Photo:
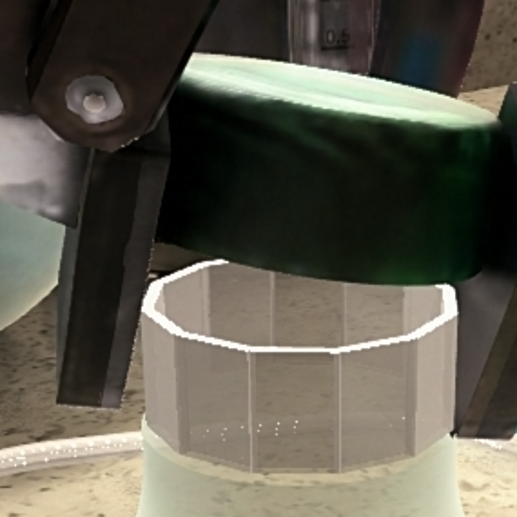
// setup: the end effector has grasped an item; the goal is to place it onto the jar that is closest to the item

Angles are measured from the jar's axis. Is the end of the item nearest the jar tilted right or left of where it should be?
left
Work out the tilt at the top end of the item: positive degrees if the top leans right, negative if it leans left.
+8°
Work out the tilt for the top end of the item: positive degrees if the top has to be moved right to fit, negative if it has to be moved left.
-8°
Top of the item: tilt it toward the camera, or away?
Toward
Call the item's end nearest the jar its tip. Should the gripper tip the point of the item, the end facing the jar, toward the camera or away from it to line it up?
Away from it
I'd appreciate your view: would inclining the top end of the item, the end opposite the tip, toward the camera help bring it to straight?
Yes
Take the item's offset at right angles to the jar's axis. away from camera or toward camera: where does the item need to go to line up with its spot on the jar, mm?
toward camera, 3.5 mm
